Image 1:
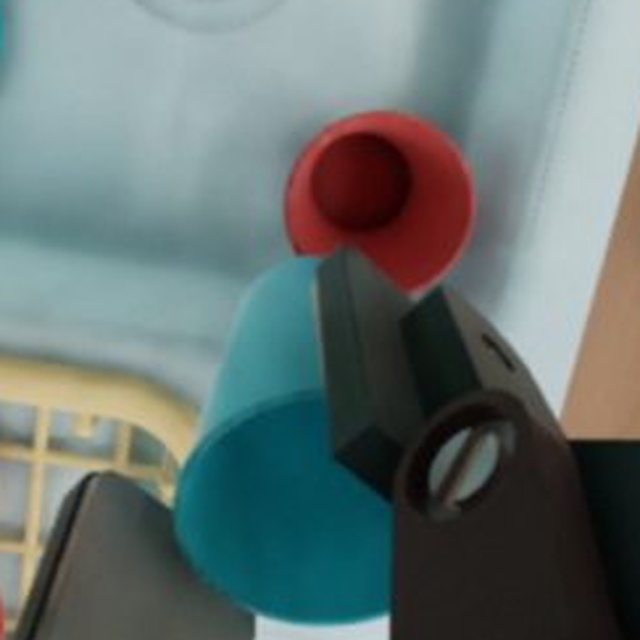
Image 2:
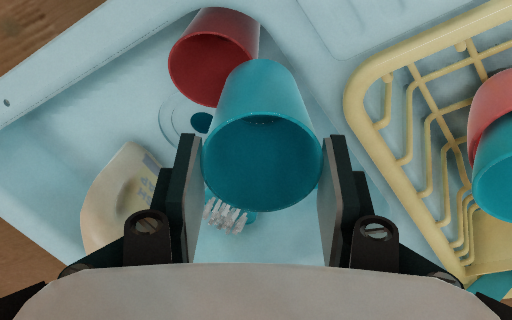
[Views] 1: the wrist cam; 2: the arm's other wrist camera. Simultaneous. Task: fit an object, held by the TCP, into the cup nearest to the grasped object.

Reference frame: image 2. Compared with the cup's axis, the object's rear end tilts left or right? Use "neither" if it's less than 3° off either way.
Right

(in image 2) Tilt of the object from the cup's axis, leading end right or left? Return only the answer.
Left

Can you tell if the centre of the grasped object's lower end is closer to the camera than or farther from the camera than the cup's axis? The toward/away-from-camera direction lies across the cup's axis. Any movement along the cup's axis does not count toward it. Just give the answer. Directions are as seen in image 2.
Closer

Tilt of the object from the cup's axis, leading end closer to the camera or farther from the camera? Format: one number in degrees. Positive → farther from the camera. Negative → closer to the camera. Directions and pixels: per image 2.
+11

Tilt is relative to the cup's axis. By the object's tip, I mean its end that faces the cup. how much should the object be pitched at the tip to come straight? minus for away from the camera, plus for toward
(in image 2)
+11°
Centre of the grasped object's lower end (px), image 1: (314, 325)
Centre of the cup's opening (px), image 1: (379, 208)
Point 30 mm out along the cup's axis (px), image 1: (397, 233)
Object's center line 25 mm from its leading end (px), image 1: (319, 397)
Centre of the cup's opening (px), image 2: (211, 72)
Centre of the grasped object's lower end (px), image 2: (260, 92)
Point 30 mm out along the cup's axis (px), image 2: (197, 112)
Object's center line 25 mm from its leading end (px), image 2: (260, 122)
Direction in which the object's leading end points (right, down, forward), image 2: [0.00, -0.57, 0.82]
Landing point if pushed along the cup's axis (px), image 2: (265, 68)
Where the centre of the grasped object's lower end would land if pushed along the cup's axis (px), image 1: (313, 301)

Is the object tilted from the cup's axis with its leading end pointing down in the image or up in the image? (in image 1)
Up

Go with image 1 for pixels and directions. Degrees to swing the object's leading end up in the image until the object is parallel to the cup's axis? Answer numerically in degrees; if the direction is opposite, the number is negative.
-12
